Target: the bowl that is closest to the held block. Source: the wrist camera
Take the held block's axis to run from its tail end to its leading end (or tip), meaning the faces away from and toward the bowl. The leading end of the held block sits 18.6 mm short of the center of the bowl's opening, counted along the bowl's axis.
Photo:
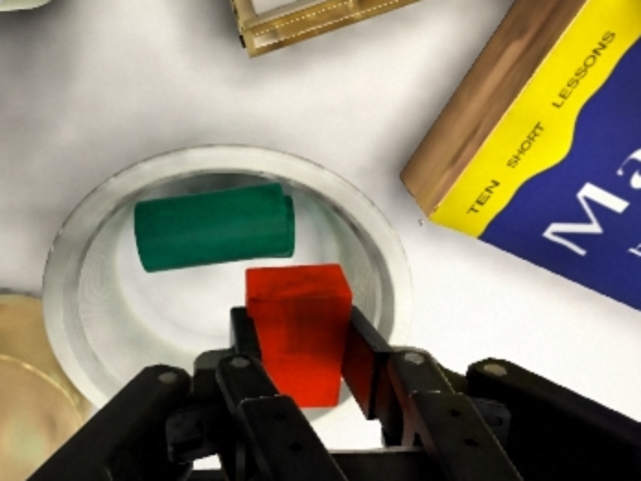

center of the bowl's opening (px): [226, 326]
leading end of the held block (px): [289, 321]
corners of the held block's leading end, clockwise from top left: [245, 263], [340, 263], [327, 372], [243, 372]
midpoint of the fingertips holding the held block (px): [290, 330]
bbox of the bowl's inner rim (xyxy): [61, 170, 392, 439]
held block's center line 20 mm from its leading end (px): [296, 357]
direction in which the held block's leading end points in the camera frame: [0.00, -0.46, 0.89]
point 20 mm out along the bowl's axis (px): [226, 358]
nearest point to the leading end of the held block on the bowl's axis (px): [226, 356]
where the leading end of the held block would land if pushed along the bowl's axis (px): [283, 293]
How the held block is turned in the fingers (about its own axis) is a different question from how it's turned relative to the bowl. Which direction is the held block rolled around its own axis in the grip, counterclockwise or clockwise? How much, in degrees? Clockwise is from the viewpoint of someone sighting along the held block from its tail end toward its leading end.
counterclockwise, 1.6°
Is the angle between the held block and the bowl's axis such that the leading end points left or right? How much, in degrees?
left, 0.6°
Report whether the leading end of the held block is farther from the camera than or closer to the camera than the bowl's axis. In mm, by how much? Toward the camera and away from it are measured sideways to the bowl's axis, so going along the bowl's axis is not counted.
closer, 14.6 mm
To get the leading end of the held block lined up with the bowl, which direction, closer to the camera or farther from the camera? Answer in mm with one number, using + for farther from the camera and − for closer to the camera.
14.6
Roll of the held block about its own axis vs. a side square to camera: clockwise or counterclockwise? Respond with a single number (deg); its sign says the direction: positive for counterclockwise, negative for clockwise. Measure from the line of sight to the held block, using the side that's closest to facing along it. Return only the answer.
-12.4
